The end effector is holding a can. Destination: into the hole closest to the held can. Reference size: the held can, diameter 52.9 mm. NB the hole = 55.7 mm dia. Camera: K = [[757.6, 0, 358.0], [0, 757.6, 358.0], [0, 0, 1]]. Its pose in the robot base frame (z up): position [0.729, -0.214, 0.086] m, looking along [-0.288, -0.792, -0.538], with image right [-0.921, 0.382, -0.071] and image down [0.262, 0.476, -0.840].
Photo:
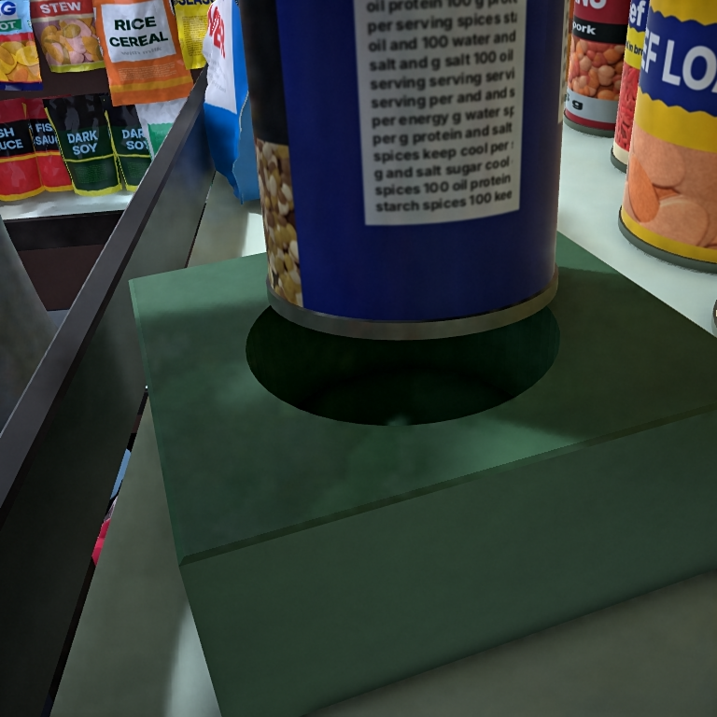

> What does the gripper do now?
Tilt the can's back end 8 degrees closer to the camera, pivoting on its leading end. Move the can 2 mm left and 8 mm closer to the camera. Then slide it straight in.
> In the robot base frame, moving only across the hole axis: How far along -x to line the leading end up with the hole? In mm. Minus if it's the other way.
-5
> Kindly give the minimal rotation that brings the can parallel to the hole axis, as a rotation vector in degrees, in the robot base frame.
[-7, 4, 0]
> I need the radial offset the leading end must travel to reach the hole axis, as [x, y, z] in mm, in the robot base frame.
[5.5, 6.8, 0.0]
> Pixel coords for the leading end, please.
(410, 282)
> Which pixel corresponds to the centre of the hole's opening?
(400, 330)
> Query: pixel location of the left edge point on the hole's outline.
(247, 337)
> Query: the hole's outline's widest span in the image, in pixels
314 px
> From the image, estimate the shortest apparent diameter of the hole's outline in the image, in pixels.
163 px
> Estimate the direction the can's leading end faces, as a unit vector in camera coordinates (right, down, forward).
[0.06, 0.90, 0.42]
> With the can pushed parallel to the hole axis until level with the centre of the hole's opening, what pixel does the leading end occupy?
(411, 306)
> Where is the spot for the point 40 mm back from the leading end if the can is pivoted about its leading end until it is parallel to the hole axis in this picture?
(401, 54)
